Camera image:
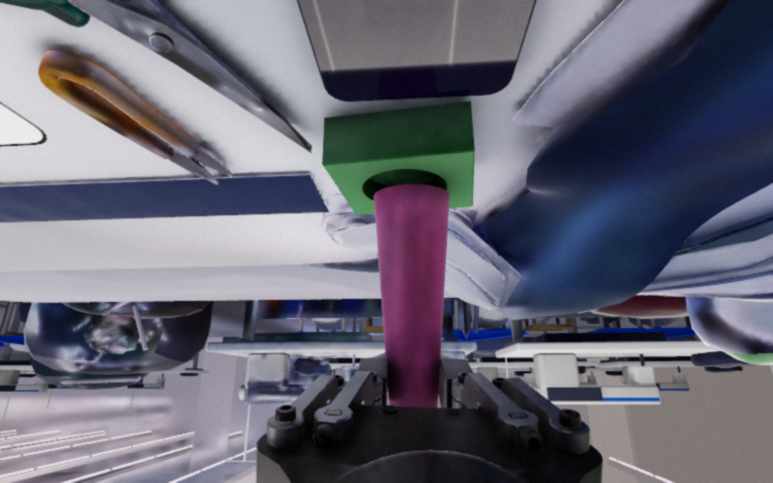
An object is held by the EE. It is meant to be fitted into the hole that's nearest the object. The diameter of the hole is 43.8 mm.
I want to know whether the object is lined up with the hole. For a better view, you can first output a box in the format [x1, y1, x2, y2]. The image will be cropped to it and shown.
[240, 120, 580, 460]
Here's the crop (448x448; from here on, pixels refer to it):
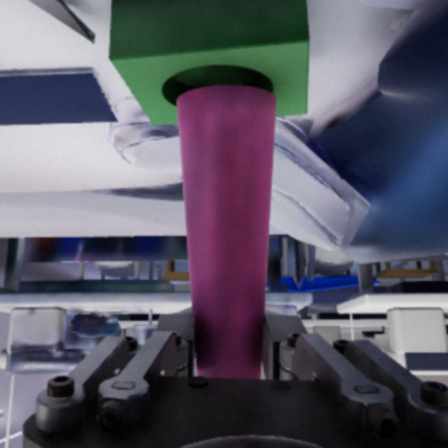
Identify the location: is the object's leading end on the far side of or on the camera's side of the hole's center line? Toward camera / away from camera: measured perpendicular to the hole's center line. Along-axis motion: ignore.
far side
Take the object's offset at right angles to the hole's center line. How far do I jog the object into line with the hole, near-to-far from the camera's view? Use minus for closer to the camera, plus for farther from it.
-3.7 mm
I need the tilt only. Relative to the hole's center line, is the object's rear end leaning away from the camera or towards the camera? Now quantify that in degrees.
6 degrees away
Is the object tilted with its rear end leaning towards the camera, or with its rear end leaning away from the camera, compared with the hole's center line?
away
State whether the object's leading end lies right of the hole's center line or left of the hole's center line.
right
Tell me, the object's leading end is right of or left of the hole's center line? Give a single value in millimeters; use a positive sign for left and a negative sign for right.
-3.5
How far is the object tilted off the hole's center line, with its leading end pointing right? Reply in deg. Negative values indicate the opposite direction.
1
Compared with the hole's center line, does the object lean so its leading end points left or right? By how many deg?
1 degree right
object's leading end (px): [226, 101]
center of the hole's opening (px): [217, 91]
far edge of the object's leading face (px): [226, 116]
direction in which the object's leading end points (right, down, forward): [0.01, -0.98, 0.22]
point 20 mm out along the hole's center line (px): [218, 139]
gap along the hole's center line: 2.8 mm
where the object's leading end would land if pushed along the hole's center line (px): [226, 95]
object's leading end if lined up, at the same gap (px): [217, 98]
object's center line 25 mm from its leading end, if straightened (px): [227, 161]
